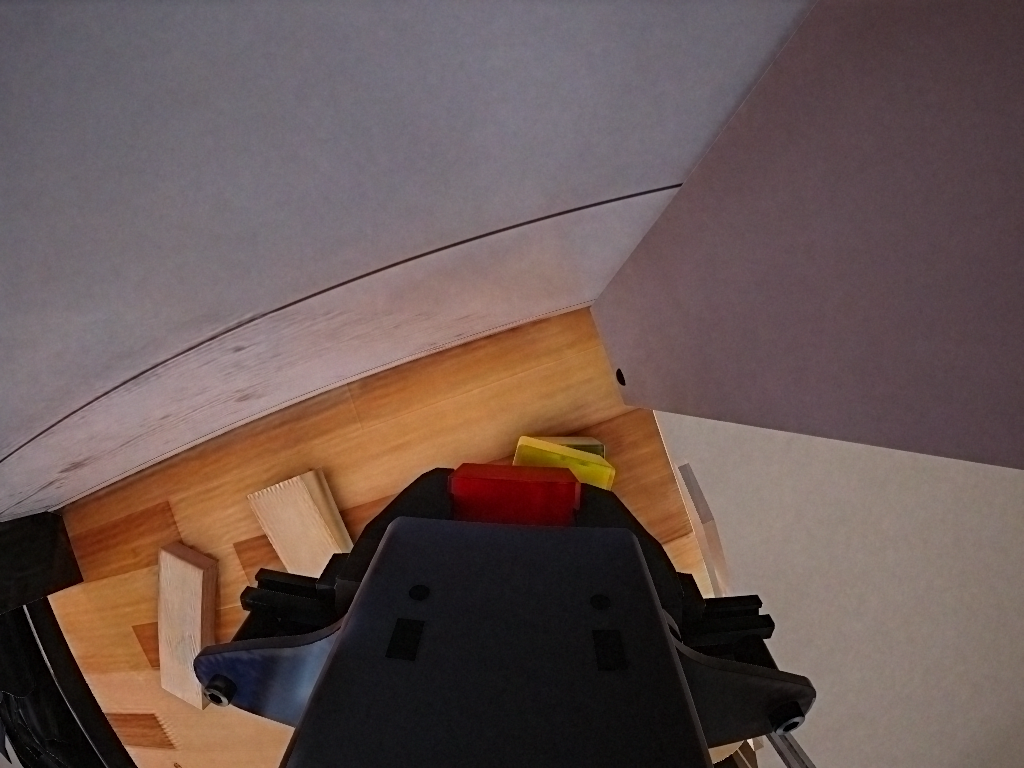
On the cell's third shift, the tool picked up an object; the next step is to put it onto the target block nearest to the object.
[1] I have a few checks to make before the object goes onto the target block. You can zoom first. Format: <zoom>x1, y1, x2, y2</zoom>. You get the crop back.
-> <zoom>360, 330, 740, 710</zoom>
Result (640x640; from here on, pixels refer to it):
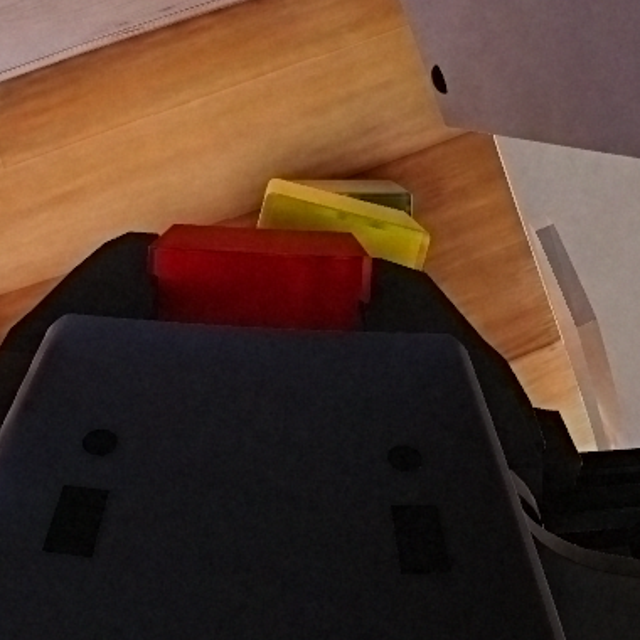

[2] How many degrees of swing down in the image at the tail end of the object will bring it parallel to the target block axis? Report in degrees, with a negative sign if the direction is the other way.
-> 2

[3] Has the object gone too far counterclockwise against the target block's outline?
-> Yes

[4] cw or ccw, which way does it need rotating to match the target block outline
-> cw

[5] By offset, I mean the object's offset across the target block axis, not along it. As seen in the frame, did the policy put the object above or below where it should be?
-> Below

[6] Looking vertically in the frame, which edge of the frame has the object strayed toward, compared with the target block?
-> The bottom edge

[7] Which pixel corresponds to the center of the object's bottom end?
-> [258, 311]

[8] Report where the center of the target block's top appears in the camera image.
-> [328, 295]

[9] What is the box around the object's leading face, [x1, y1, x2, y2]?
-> [165, 223, 352, 395]

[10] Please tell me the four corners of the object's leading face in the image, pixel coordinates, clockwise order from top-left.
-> [171, 223], [352, 231], [342, 395], [165, 386]

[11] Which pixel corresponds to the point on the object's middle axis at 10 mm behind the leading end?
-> [257, 325]

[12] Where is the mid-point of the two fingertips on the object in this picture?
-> [257, 315]

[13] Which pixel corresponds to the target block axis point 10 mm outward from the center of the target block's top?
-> [331, 310]

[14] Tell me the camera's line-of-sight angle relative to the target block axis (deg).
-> 14°

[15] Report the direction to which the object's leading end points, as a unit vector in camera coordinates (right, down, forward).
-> [0.01, 0.05, 1.00]

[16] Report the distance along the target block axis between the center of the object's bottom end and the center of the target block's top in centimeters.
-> Can't tell exactly from nearly end-on: probably 0 to 1.2 cm. A look from the side would settle it.

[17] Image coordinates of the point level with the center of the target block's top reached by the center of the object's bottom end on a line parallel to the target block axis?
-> [258, 306]
